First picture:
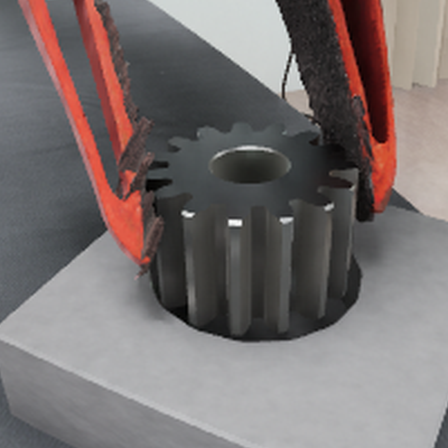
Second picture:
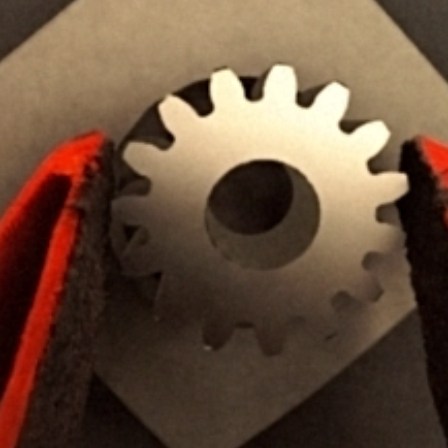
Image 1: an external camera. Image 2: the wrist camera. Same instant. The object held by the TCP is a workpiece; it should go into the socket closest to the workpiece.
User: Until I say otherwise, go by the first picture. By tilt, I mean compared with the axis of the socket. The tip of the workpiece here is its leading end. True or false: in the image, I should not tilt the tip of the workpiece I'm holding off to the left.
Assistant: False
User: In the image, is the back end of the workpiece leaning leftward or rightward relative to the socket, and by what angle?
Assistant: Leftward, 2.0°
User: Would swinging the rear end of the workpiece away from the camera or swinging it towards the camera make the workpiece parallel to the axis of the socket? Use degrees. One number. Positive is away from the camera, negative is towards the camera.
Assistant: -1.0
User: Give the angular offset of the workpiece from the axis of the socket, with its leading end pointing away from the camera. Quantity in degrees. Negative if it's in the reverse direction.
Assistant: -1.0
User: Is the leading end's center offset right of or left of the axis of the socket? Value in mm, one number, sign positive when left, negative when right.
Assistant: +1.1
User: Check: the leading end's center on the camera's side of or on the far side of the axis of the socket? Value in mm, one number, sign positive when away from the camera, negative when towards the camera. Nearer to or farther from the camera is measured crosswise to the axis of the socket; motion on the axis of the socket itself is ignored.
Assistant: -3.3
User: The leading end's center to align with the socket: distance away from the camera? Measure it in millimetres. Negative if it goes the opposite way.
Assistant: +3.3
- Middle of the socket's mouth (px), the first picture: (255, 268)
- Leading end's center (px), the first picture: (250, 270)
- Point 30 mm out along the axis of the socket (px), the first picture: (260, 145)
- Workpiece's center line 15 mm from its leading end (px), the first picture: (250, 210)
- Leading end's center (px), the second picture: (250, 192)
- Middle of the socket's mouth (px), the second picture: (235, 205)
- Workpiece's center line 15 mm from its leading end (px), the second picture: (257, 204)
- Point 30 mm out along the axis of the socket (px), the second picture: (241, 230)
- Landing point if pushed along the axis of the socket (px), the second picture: (249, 191)
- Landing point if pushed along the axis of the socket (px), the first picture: (249, 277)
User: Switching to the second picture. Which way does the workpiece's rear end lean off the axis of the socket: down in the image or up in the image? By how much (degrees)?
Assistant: 1.8° down
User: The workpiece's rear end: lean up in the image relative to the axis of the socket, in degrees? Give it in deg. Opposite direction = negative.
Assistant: -1.8
